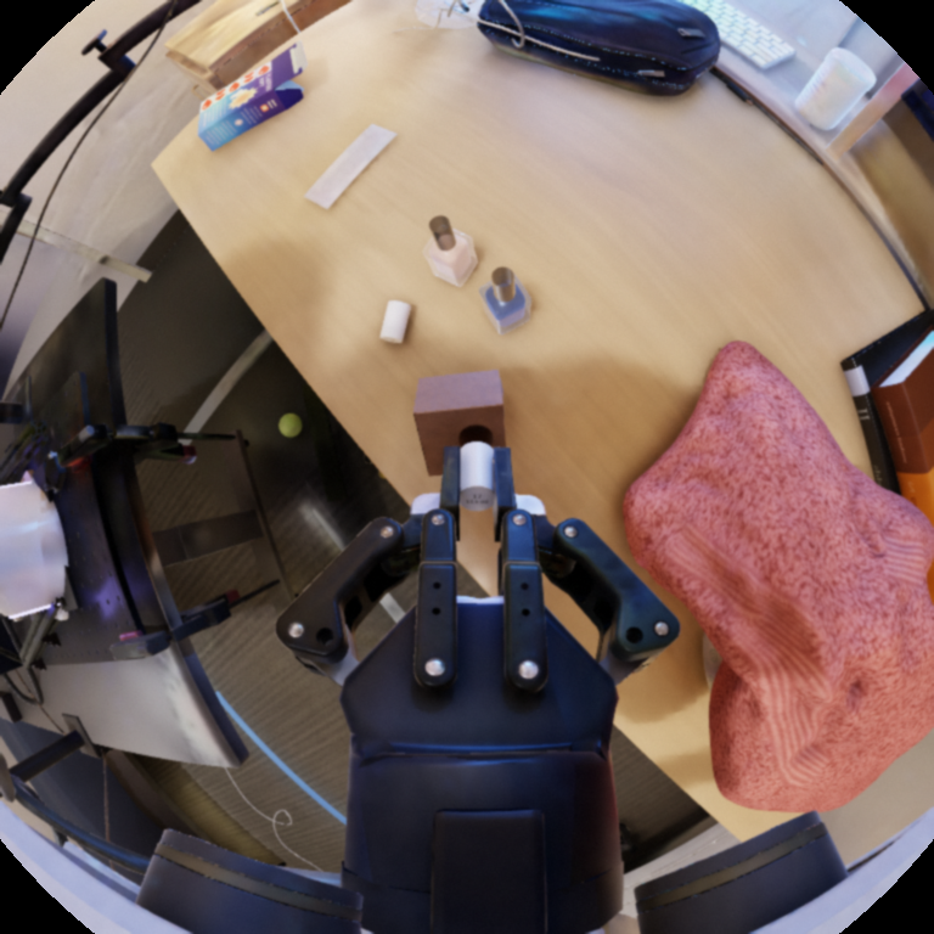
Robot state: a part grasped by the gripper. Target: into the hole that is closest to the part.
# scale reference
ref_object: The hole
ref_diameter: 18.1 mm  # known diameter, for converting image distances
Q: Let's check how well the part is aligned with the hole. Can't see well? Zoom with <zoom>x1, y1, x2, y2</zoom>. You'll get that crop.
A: <zoom>400, 380, 570, 550</zoom>
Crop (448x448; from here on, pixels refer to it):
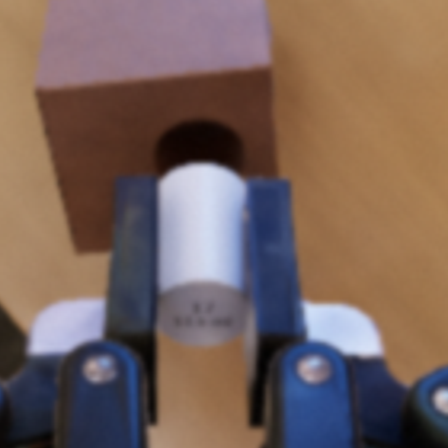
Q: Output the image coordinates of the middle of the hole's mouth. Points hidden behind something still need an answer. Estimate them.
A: [199, 156]
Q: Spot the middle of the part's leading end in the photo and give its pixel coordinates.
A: [201, 199]
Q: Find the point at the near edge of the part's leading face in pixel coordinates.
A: [199, 163]
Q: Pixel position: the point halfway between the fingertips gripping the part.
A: [200, 218]
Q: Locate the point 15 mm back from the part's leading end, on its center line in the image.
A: [202, 260]
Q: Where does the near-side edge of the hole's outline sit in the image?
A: [198, 119]
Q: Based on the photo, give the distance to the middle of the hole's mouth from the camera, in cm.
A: 21.2 cm
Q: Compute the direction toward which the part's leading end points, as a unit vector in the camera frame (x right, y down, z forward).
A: [0.01, -0.70, 0.71]
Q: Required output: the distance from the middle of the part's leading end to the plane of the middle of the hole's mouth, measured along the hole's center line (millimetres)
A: 19.3
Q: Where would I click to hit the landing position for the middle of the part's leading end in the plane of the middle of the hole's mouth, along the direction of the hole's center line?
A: [198, 132]
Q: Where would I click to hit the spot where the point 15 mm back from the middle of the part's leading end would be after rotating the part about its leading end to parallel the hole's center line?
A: [203, 259]
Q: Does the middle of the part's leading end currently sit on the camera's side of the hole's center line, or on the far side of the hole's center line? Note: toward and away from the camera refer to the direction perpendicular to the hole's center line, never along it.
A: camera's side
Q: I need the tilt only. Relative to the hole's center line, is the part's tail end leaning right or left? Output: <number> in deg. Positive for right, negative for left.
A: -1.0
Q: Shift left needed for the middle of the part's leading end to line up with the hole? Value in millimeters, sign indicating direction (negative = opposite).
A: 0.0
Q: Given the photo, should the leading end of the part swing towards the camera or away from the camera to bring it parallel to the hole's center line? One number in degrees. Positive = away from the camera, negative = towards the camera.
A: 0.9
